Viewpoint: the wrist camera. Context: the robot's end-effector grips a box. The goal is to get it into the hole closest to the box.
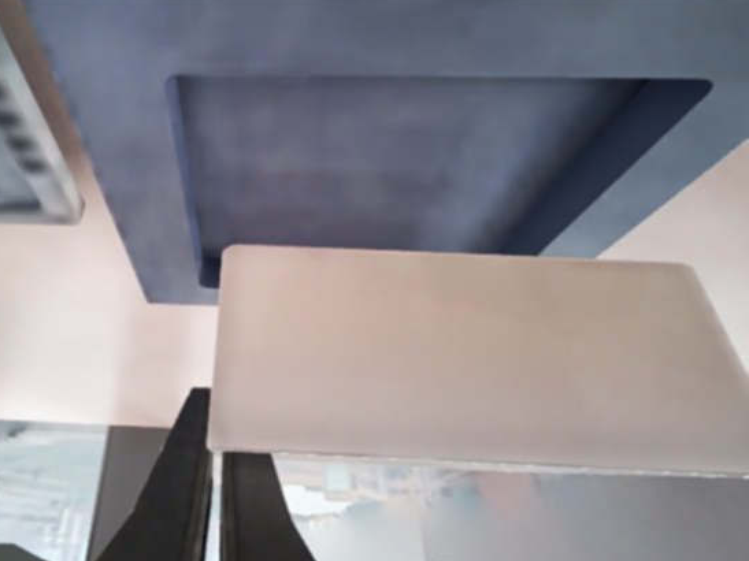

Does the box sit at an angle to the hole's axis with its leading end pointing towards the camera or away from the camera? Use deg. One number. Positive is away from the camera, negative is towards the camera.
-6
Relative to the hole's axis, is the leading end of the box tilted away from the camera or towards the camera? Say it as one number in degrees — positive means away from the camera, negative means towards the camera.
-6
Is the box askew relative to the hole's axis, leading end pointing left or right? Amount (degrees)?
right, 1°
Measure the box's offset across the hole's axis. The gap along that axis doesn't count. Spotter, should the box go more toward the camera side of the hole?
Yes
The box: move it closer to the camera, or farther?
Closer
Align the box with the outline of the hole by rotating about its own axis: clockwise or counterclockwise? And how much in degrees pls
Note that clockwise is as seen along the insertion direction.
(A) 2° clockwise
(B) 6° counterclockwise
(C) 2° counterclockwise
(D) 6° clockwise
C
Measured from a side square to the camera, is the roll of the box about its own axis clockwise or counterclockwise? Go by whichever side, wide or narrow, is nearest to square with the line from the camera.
clockwise
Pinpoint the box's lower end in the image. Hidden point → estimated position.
(390, 313)
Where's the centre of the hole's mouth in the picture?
(375, 218)
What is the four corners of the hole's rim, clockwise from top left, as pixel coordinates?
(162, 73), (723, 78), (492, 298), (199, 288)
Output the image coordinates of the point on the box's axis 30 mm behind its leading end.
(407, 449)
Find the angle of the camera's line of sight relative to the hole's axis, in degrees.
60°
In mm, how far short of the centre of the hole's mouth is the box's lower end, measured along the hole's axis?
14.0 mm
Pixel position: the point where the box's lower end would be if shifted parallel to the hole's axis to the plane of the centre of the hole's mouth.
(383, 262)
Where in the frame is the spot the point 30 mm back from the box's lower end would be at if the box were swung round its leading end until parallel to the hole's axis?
(410, 447)
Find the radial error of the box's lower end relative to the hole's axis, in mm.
23.6 mm
